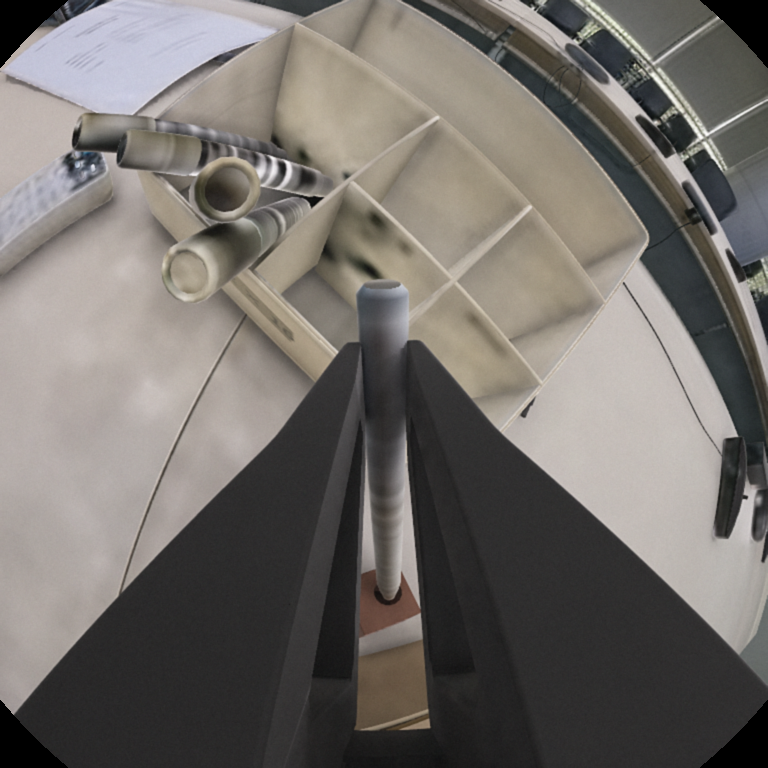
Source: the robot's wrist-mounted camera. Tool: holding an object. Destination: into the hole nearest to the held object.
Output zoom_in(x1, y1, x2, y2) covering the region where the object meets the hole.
zoom_in(340, 560, 440, 660)
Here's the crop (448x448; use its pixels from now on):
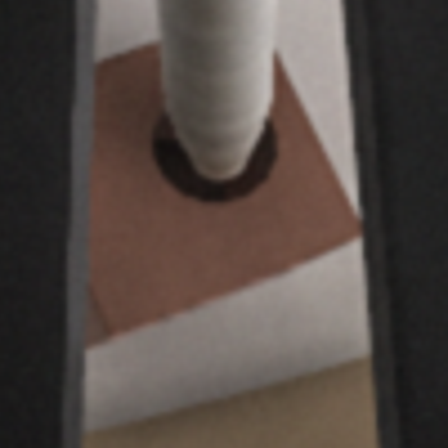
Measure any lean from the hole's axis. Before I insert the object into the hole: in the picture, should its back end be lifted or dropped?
Dropped
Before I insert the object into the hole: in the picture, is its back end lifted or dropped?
Lifted
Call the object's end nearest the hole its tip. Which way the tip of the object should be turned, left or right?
It should be turned to the left.
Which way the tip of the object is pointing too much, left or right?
It points too much to the right.
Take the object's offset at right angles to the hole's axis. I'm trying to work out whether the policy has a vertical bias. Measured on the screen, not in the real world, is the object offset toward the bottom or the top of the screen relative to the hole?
Bottom
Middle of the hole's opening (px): (215, 144)
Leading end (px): (219, 158)
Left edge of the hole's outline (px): (151, 141)
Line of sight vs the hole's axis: 15°
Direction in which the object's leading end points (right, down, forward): [0.02, 0.84, 0.54]
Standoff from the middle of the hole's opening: 2 mm
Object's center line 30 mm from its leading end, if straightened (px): (284, 95)
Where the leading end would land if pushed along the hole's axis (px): (216, 161)
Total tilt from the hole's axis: 15°
